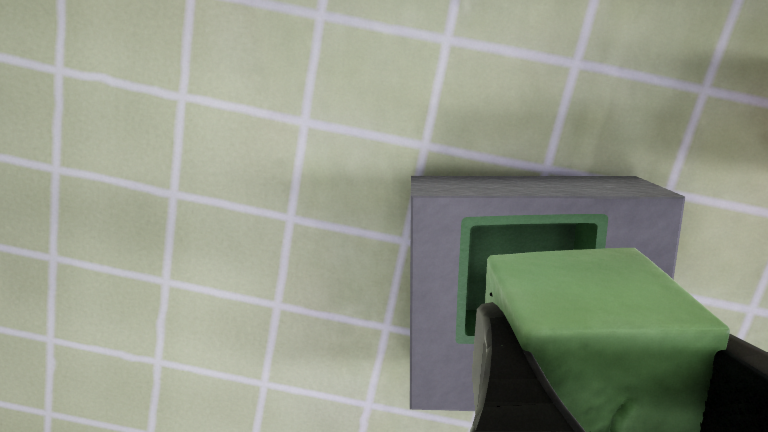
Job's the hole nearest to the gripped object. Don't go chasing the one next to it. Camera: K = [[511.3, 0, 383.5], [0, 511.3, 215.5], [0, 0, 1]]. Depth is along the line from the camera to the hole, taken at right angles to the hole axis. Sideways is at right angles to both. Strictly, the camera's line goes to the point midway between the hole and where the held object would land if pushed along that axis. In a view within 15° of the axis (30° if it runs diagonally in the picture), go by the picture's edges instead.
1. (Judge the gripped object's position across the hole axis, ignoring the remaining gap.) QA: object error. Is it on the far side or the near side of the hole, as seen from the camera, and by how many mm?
Near side, 8.6 mm
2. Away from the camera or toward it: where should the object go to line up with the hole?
Away from it
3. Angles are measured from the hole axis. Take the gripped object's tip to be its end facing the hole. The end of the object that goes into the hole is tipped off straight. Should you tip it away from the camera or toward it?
away
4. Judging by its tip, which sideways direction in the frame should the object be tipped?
Right
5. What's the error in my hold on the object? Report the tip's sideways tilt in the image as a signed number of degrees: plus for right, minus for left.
-2°
